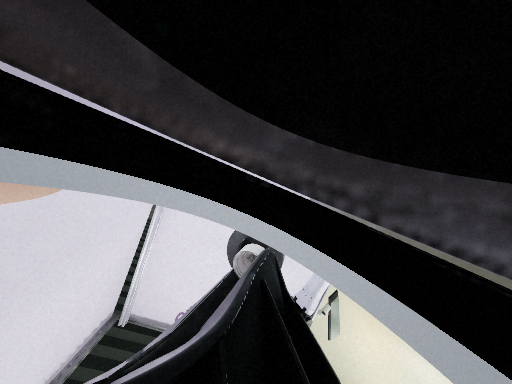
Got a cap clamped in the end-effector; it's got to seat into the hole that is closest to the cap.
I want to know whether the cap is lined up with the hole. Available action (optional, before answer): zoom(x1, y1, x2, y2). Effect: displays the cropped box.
zoom(220, 200, 320, 300)
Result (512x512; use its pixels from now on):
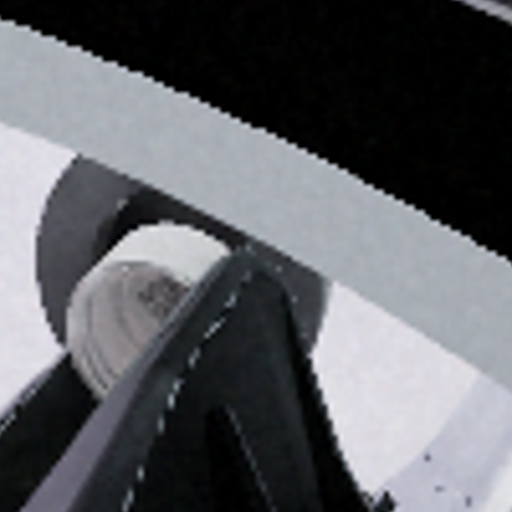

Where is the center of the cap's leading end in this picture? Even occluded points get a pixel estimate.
[182, 299]

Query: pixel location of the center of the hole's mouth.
[170, 275]

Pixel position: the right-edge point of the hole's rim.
[256, 284]

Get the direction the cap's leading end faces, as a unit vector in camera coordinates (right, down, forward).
[0.35, -0.18, 0.92]

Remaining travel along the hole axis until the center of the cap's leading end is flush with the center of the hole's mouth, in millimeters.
8.6 mm

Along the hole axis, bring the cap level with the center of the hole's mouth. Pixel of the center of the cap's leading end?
[196, 282]

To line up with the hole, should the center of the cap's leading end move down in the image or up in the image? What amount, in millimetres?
up, 0.7 mm

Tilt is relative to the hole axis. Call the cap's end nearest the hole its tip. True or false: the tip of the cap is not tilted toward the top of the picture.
False
